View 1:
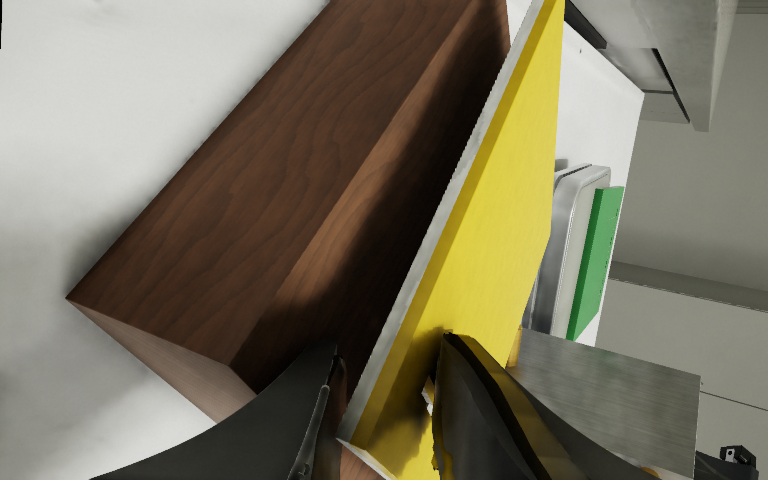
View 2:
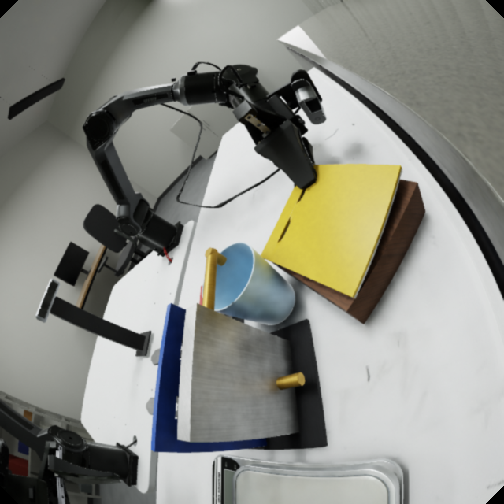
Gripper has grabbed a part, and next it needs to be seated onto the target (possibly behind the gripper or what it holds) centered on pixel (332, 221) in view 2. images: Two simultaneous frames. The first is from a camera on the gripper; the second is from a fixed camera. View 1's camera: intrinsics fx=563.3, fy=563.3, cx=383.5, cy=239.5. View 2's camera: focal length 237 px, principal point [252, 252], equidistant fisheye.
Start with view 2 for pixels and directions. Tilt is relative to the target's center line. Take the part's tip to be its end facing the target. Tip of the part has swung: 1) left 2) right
2

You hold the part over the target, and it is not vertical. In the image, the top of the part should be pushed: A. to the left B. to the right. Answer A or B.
B

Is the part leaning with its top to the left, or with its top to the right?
Top to the left

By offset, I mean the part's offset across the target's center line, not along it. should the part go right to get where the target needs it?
yes

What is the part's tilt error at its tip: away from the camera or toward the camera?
The tip is off by 3° away from the camera.

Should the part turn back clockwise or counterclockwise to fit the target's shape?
clockwise

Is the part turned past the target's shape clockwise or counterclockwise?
counterclockwise

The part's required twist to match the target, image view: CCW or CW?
CW

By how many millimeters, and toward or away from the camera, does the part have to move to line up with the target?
0.8 mm away from the camera.

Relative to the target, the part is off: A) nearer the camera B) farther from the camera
A

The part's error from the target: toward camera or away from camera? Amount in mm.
Toward camera, 0.8 mm.
